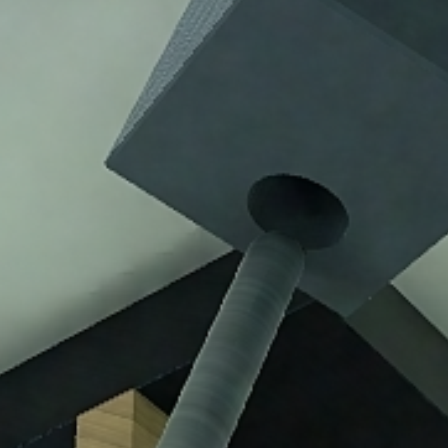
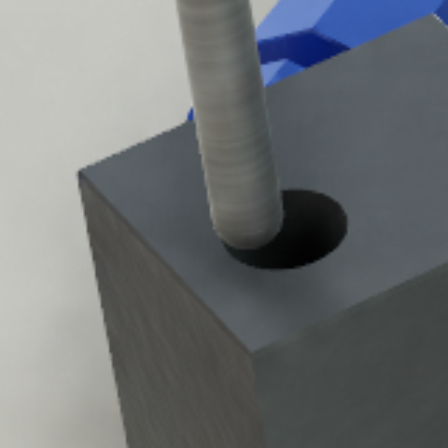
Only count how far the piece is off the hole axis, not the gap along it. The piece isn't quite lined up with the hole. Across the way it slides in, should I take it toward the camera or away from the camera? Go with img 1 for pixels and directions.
toward
